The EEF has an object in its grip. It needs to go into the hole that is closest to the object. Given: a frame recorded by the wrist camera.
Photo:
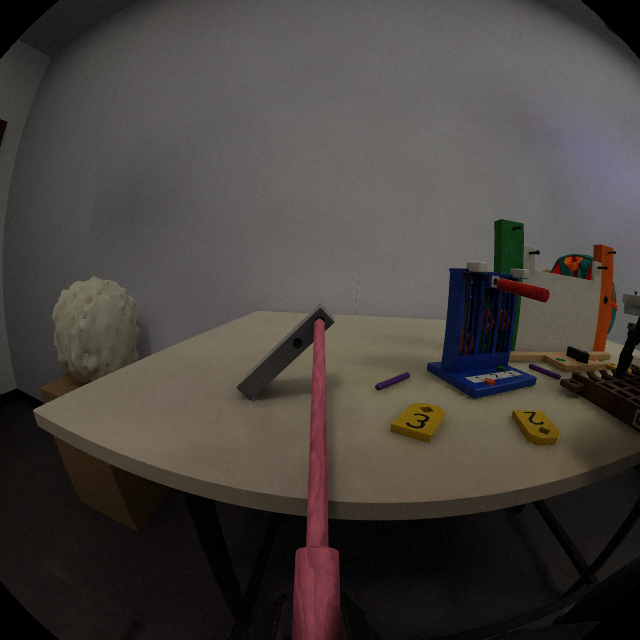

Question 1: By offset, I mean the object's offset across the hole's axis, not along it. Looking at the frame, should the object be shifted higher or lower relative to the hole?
Lower

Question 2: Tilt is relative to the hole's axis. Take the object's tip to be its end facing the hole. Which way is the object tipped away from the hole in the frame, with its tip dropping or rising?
rising

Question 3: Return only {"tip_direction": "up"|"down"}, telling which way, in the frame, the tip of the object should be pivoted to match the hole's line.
{"tip_direction": "down"}

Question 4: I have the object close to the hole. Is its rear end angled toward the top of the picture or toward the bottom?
Bottom
